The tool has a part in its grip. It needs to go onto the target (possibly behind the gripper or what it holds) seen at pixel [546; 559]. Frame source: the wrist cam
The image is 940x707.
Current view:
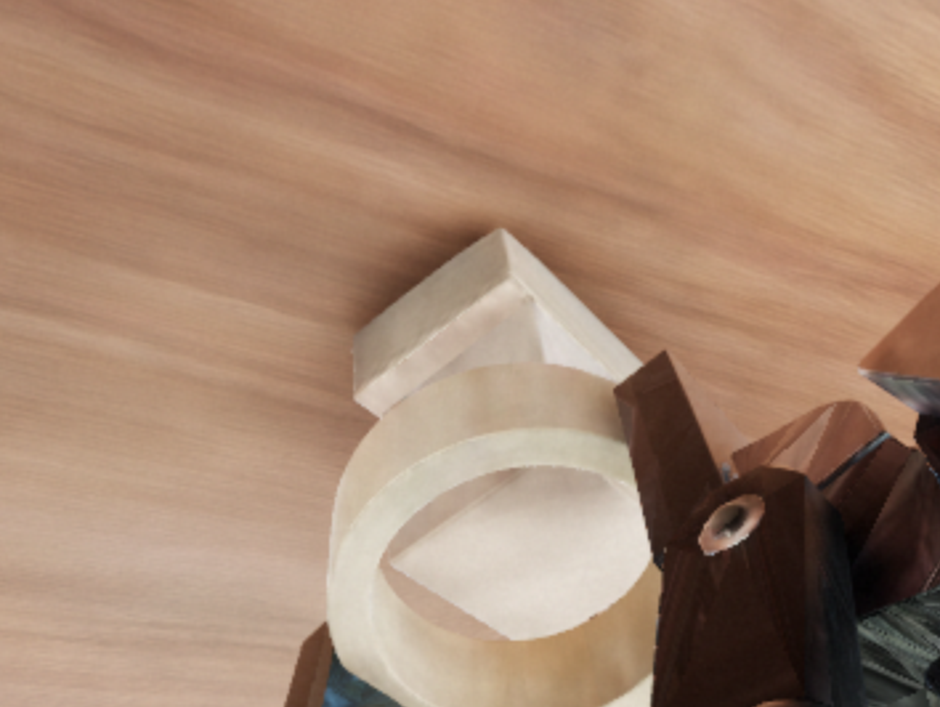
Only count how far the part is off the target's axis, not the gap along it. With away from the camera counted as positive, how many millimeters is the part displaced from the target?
-15.8 mm
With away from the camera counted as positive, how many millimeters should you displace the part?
15.8 mm
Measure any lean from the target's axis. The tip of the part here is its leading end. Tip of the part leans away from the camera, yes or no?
Yes
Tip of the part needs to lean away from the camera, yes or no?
No
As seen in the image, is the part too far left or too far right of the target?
Too far left
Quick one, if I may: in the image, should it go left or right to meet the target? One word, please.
right
